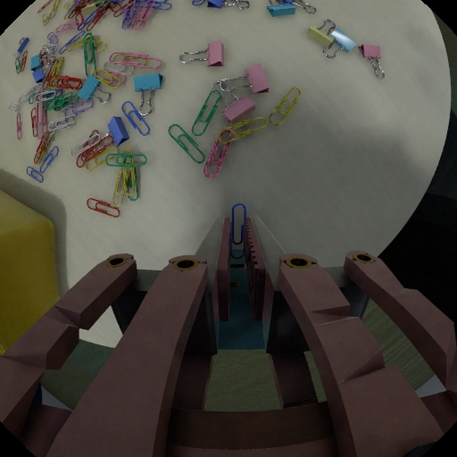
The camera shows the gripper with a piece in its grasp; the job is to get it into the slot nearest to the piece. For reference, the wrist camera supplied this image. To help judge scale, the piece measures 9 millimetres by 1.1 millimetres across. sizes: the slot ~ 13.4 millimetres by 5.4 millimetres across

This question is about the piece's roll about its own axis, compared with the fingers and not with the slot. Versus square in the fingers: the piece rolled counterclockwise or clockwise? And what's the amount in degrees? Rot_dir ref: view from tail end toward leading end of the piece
Unclear from this view: probably between 6° clockwise and 24° counterclockwise. I'd look again from closer, or from another side.
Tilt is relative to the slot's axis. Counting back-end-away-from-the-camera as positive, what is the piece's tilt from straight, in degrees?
-10 degrees
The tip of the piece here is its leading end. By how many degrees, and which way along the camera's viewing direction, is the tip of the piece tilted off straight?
10° away from the camera
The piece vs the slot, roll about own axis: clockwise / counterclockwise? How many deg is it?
Hard to tell from this view: probably between 13° clockwise and 17° counterclockwise. I'd look again from closer, or from another side.
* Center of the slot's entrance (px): [233, 266]
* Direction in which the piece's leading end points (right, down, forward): [0.02, 0.90, 0.44]
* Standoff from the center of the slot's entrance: 4.6 mm
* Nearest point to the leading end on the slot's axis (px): [233, 258]
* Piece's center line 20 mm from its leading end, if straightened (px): [237, 225]
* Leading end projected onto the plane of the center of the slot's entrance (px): [237, 266]
